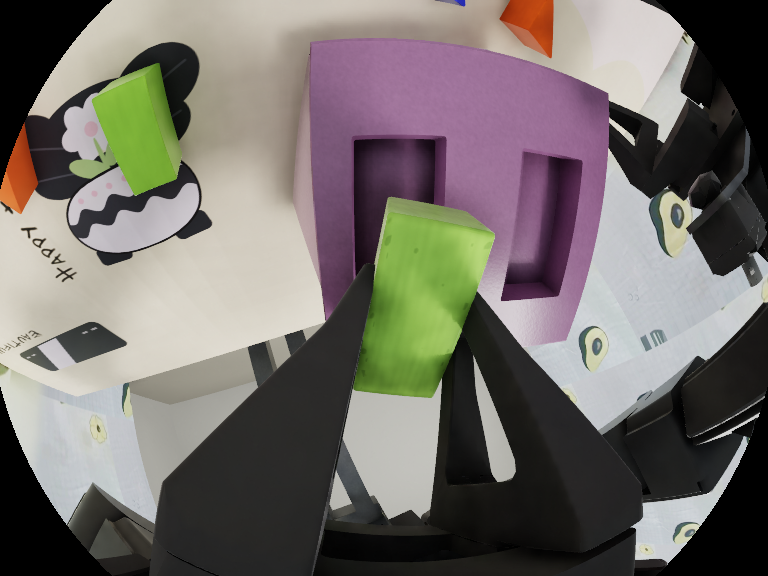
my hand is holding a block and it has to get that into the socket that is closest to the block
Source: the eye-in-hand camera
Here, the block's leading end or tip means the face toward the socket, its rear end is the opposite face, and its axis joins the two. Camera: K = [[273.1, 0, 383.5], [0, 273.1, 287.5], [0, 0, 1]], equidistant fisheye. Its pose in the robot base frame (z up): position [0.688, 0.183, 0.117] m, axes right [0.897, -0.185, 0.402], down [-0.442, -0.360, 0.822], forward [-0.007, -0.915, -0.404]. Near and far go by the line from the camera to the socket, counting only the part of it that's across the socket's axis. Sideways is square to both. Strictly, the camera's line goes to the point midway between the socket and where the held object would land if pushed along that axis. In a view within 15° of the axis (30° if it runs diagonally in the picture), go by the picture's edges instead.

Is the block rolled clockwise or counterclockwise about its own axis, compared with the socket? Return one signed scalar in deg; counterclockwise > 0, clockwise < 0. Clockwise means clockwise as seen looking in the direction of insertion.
-10
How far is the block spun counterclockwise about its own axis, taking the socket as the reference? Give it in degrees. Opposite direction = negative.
-10
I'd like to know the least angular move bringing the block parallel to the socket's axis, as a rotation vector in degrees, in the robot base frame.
[1, 3, -3]
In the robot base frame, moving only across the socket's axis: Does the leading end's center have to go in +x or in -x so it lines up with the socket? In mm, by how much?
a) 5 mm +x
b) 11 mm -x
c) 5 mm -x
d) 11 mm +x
a
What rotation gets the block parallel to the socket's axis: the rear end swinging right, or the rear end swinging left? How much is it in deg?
right, 4 degrees
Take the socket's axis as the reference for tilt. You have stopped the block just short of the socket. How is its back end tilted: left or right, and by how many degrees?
Left, 4°
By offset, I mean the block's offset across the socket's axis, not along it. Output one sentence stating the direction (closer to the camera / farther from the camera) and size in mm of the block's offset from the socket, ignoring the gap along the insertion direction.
The block is 20 mm farther from the camera.
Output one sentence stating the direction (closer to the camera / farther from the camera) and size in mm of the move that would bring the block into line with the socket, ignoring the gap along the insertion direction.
Move it 20 mm closer to the camera.
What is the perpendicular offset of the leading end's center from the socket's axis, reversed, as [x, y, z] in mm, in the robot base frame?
[4.7, 15.1, -12.3]
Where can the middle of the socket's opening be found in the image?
(397, 226)
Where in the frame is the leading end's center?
(408, 283)
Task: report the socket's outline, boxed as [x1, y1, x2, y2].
[347, 134, 446, 307]
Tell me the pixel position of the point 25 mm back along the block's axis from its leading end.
(414, 322)
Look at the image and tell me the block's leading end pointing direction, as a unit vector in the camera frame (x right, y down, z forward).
[0.01, -0.46, 0.89]
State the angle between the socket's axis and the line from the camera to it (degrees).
14 degrees
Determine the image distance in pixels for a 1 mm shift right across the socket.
2.7
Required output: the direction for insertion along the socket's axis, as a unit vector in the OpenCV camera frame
[-0.06, -0.44, 0.90]
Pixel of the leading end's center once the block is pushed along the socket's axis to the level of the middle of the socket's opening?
(405, 275)
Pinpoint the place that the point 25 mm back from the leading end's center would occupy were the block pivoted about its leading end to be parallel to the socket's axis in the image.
(420, 320)
